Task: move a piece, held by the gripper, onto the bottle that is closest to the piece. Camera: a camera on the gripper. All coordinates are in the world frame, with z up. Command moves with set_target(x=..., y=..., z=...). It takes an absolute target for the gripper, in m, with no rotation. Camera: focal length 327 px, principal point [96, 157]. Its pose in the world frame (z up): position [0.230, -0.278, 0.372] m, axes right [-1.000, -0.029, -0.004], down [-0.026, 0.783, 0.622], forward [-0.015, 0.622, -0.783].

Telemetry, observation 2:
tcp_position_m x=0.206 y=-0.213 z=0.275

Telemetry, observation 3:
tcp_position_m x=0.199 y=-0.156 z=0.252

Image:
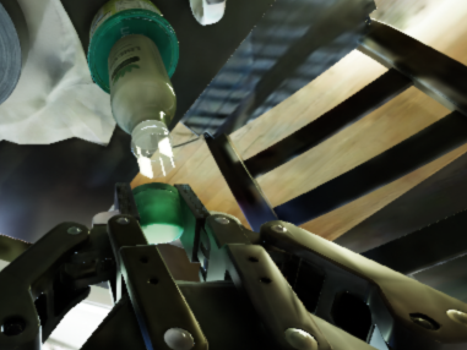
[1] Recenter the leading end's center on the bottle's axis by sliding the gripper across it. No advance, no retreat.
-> set_target(x=0.193, y=-0.155, z=0.252)
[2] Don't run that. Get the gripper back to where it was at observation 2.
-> set_target(x=0.206, y=-0.213, z=0.275)
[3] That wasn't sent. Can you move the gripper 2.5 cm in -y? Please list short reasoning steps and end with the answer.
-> Now at x=0.199 y=-0.156 z=0.252
Move by x=0.000 y=-0.025 z=0.000
x: 0.199 + 0.000 = 0.199
y: -0.156 - 0.025 = -0.181
z: 0.252 + 0.000 = 0.252
=> set_target(x=0.199, y=-0.181, z=0.252)
